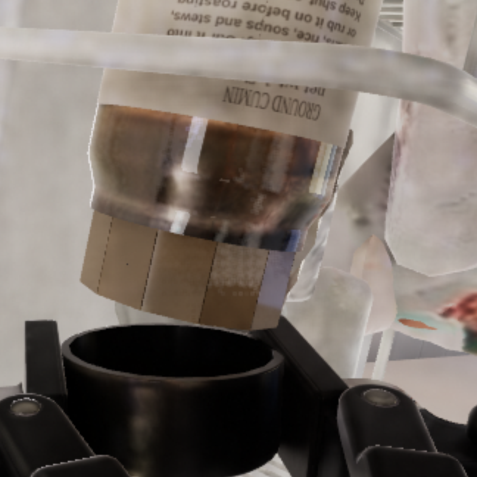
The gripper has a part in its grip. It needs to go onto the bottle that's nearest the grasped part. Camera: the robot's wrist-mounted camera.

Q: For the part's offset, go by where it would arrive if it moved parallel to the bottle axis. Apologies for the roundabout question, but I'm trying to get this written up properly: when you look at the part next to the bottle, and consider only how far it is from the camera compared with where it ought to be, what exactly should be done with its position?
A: Move it closer to the camera
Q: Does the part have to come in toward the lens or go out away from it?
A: in
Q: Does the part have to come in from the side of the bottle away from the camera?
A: Yes
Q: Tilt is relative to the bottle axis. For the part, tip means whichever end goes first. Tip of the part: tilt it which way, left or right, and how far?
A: 11° to the right
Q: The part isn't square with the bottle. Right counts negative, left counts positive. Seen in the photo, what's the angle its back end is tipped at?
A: -11°
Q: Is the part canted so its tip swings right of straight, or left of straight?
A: Left
